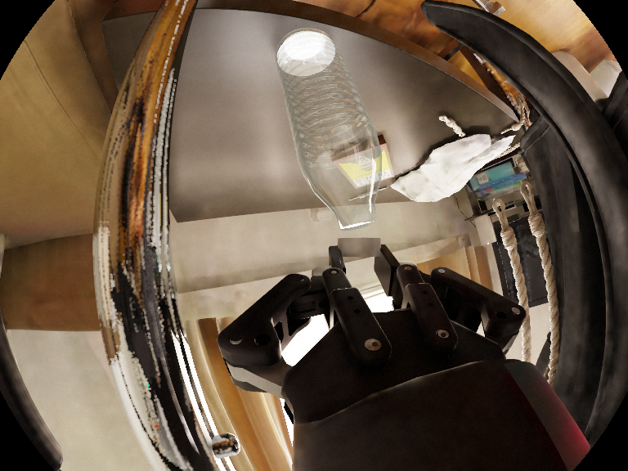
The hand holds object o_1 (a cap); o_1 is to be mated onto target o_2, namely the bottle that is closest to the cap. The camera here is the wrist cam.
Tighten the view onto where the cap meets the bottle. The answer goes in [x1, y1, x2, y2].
[290, 180, 390, 280]
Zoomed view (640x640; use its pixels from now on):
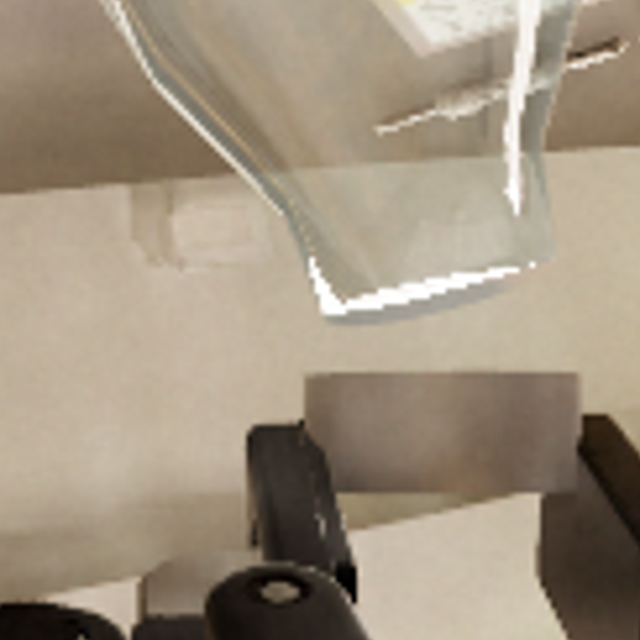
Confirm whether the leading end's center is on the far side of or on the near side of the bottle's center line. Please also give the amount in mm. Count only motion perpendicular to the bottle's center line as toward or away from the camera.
Unclear from this view: probably between 0.0 mm and 13.0 mm to the far side. A closer look or another angle would help.
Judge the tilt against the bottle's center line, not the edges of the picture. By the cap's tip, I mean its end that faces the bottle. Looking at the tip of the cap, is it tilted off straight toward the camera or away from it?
Toward
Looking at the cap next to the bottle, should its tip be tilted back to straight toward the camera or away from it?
Its tip should be tilted back away from the camera.
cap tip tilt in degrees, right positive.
14
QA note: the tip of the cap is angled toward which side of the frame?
Right
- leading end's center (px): (441, 375)
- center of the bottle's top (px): (442, 291)
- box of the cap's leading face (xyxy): [303, 370, 580, 379]
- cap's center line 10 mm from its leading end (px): (442, 469)
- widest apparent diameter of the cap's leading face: 277 px
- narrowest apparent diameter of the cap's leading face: 9 px
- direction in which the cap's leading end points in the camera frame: [0.00, -1.00, 0.04]
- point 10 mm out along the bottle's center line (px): (466, 385)
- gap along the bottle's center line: 7.5 mm
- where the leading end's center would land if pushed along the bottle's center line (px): (424, 307)
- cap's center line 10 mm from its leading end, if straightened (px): (464, 466)
